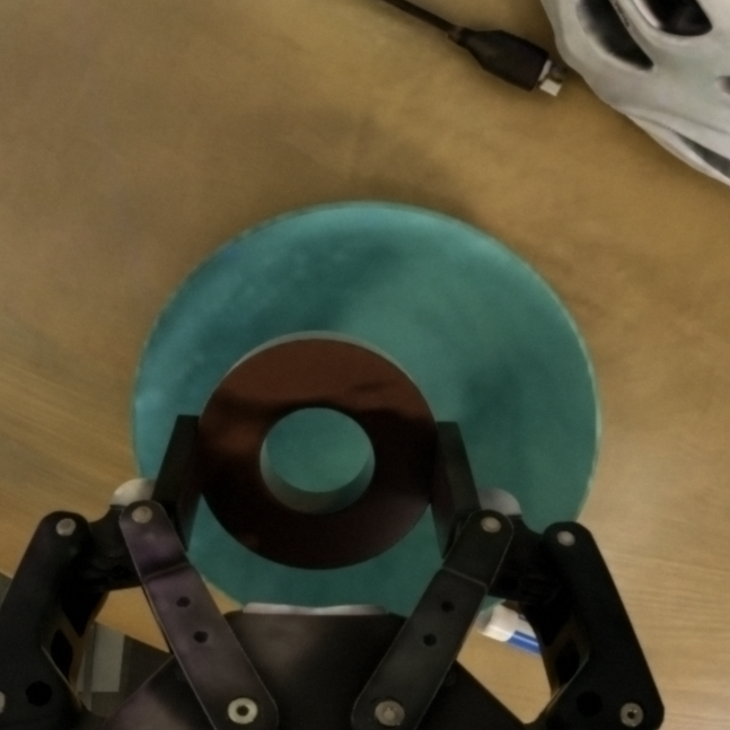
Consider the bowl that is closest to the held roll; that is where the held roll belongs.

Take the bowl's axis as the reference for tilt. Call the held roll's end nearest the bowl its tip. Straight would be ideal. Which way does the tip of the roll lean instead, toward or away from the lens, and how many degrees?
Away from the lens, 5°
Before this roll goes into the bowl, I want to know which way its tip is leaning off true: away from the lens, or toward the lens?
Away from the lens
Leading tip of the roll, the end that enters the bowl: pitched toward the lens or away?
Away
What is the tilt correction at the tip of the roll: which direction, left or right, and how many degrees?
Right, 6°
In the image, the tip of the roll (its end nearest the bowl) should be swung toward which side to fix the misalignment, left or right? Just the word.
right
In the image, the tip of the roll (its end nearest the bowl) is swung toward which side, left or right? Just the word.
left
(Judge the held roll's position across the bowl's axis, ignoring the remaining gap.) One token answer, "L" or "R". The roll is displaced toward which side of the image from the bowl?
L
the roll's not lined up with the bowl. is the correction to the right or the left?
to the right
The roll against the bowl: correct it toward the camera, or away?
away
